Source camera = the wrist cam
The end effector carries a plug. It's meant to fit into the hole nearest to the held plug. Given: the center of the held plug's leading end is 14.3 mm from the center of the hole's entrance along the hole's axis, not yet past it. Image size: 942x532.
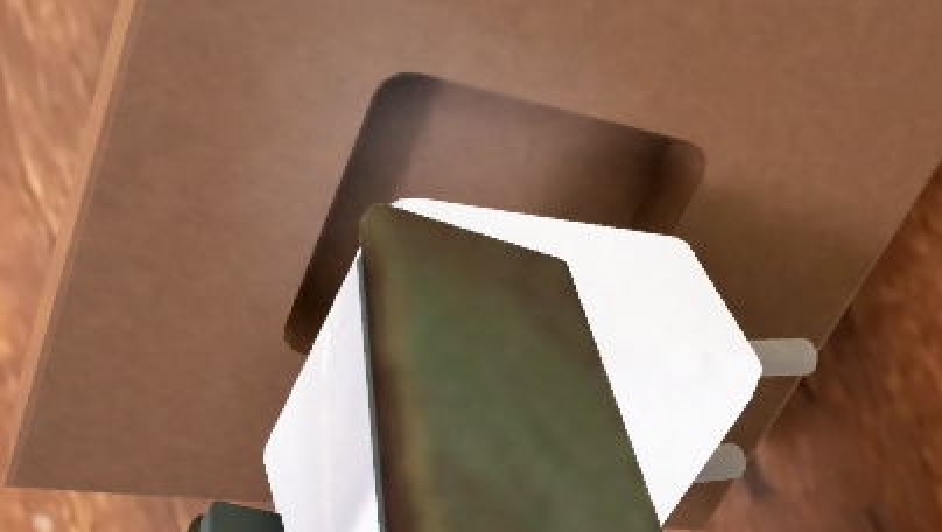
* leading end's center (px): [475, 342]
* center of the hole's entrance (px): [494, 250]
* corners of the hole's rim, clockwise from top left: [383, 68], [727, 132], [583, 396], [270, 364]
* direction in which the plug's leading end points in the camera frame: [-0.32, -0.57, 0.75]
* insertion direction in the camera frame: [-0.20, -0.53, 0.82]
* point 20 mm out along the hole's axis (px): [527, 368]
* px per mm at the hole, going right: 7.7
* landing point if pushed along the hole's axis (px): [455, 260]
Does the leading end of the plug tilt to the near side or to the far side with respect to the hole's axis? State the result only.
near side
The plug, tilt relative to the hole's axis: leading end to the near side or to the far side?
near side
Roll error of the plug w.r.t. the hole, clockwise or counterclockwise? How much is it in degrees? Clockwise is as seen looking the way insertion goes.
clockwise, 2.7°
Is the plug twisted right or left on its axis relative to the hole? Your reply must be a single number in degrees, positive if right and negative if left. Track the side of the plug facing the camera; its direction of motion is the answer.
2.7
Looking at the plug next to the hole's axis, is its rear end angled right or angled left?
right
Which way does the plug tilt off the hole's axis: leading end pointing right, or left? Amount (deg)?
left, 6.7°
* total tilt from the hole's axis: 8.4°
